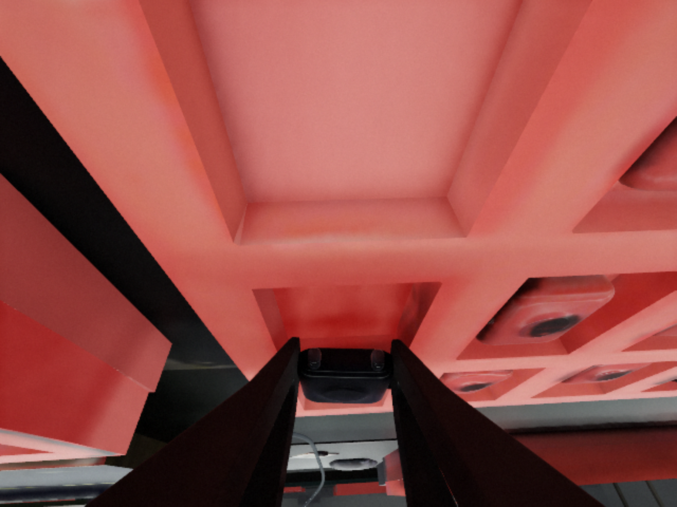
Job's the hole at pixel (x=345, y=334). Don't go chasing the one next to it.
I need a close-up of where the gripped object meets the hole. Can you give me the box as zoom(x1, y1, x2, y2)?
zoom(150, 130, 460, 440)
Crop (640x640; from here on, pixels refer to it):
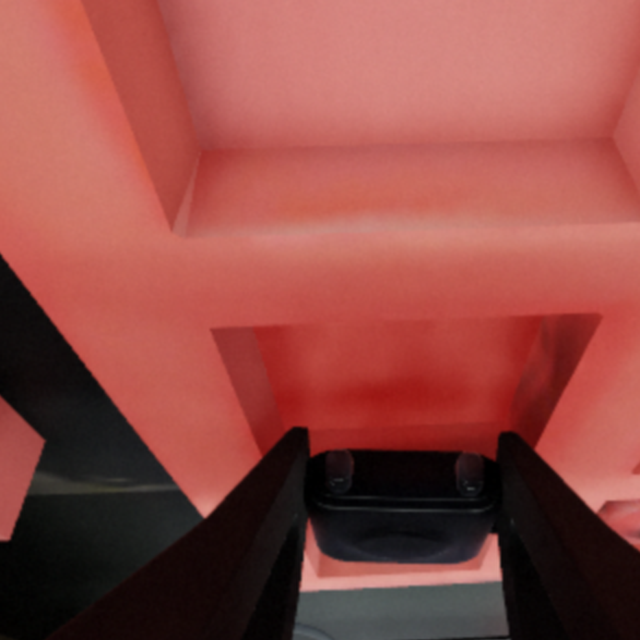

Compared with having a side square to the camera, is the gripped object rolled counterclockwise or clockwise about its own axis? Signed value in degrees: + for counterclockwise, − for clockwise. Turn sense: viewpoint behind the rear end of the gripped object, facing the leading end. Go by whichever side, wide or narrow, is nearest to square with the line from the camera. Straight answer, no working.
-1

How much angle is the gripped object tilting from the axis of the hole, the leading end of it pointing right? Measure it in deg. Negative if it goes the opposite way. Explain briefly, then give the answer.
Leading end at (401, 489)
10 mm back along its center line: (400, 545)
If it were straight, that would be at (404, 545)
The difference has a component of 3.7 px left
At about 5.46 px/mm, that's 3.7 / 5.46 = 0.7 mm
Its rear end leans asin(0.7 / 10) = 4° that way, so its leading end points right
=> 4

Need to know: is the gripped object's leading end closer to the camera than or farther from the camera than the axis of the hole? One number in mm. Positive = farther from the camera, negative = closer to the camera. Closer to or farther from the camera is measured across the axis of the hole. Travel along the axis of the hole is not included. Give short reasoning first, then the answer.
Leading end at (401, 489), hole at (402, 422)
Gap along the axis ≈ 1.4 mm
Pushed straight in, it lands at (400, 482)
Its miss has a component of 59.2 px farther from the camera
Scale that way ≈ 2.12 px/mm
Offset = 59.2 / 2.12 = 27.9 mm
=> 27.9

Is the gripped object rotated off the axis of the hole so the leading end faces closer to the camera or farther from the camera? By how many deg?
farther, 1°
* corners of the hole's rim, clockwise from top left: (205, 324), (606, 309), (520, 480), (275, 492)
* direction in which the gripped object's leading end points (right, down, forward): [0.02, -0.76, 0.65]
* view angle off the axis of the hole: 66°
